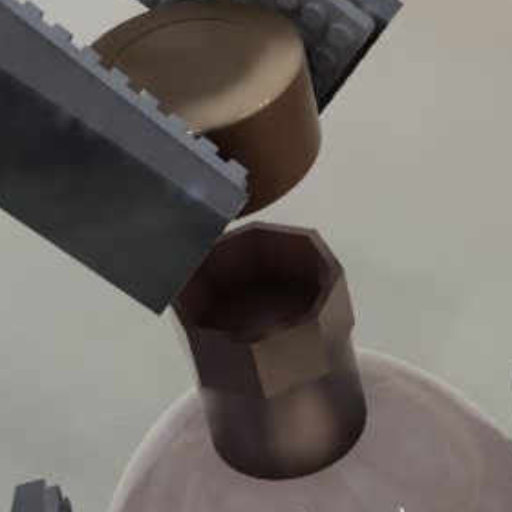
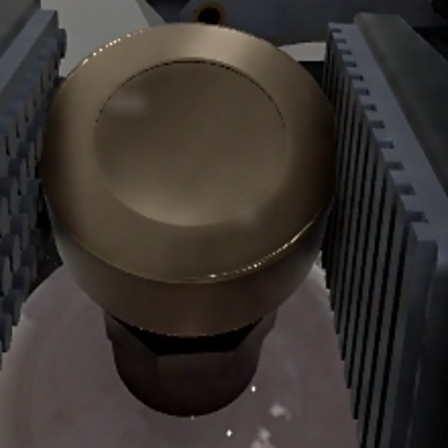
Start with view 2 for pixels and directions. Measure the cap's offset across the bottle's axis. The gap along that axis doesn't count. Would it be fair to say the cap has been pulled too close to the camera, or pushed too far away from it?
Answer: pulled
